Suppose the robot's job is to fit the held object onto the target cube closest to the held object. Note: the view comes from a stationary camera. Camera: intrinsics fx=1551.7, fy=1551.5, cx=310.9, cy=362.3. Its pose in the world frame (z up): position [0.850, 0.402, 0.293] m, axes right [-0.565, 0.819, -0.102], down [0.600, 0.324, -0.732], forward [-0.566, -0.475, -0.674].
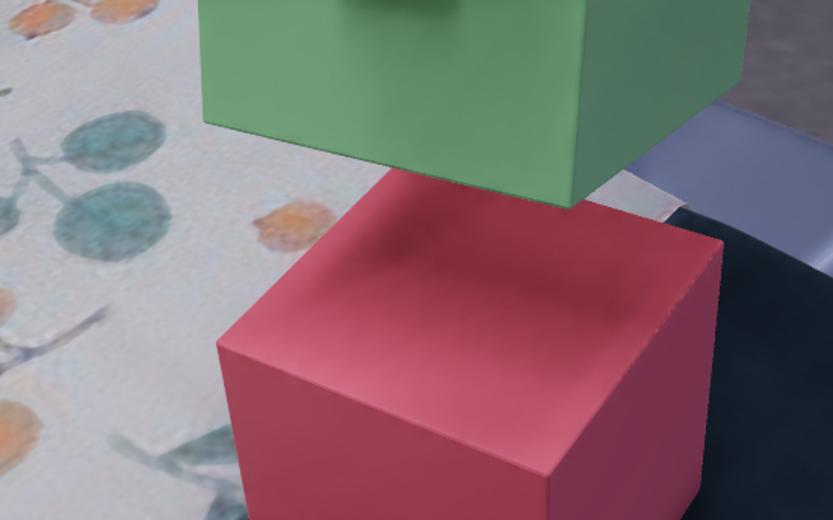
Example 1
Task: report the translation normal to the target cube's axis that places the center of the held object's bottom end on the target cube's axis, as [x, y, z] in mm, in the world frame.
[9.9, 3.3, 0.0]
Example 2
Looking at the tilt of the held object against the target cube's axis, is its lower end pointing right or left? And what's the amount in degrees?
4° left
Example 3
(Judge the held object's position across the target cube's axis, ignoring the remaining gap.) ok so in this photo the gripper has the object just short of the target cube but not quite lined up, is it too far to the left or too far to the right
too far to the right
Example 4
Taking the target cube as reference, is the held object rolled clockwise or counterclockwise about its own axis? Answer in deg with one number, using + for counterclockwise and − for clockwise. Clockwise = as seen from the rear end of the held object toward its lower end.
1
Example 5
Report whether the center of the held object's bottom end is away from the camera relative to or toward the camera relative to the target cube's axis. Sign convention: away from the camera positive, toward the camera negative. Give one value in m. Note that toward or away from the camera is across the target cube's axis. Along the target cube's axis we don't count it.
0.0102
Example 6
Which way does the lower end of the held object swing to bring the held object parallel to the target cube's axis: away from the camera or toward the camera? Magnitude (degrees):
14° away
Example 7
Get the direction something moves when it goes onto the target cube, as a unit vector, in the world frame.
[0.00, 0.00, -1.00]
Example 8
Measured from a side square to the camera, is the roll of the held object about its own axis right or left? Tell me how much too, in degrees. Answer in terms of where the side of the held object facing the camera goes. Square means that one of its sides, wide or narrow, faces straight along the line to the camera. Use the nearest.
29° left
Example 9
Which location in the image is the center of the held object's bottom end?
[477, 103]
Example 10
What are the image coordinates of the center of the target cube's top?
[471, 290]
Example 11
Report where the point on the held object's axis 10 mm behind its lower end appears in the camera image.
[479, 48]
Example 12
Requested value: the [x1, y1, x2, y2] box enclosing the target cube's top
[210, 144, 727, 478]
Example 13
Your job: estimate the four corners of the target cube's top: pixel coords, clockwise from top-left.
[210, 341], [411, 144], [727, 239], [549, 478]
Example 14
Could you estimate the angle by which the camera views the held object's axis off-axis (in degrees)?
71
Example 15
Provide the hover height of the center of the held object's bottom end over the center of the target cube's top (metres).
0.0346
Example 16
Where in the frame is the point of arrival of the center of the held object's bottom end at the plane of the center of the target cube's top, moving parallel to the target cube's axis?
[483, 255]
